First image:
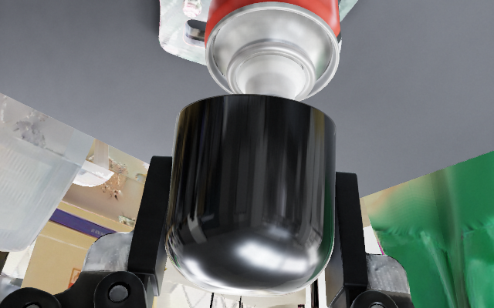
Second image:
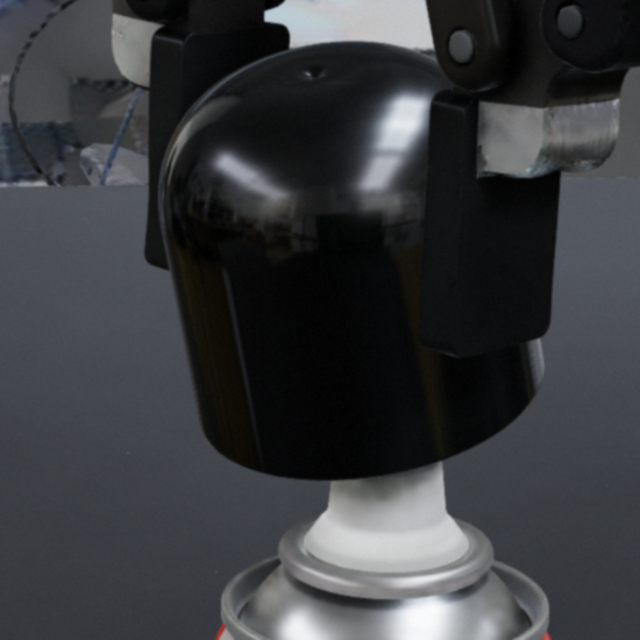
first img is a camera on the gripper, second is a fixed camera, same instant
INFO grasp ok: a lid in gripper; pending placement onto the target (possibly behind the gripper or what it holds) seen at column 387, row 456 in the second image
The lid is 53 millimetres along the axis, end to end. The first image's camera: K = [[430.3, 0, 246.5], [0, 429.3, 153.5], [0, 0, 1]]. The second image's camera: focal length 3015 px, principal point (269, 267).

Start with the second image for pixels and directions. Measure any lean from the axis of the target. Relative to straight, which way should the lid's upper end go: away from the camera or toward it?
Its upper end should go away from the camera.
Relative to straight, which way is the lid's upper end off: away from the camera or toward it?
Its upper end is off toward the camera.
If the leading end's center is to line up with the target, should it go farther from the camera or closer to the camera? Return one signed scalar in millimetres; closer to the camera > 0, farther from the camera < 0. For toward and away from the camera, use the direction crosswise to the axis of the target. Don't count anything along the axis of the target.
+3.2
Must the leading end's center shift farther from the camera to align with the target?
no
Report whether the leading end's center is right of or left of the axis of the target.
left
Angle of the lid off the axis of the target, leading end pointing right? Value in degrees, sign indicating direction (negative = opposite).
+10
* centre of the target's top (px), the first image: (269, 109)
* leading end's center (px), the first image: (255, 129)
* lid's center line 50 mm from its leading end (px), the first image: (244, 285)
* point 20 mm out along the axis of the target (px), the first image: (267, 157)
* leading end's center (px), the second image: (370, 389)
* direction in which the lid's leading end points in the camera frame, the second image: [0.17, 0.88, 0.44]
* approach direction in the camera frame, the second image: [-0.01, 0.96, 0.27]
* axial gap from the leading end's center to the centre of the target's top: 9.5 mm
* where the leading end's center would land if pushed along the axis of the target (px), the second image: (369, 449)
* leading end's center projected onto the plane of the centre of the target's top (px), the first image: (257, 107)
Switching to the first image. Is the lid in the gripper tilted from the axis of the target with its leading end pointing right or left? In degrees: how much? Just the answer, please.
right, 1 degree
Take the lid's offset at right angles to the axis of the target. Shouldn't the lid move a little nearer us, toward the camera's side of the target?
No
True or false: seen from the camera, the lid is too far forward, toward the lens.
True
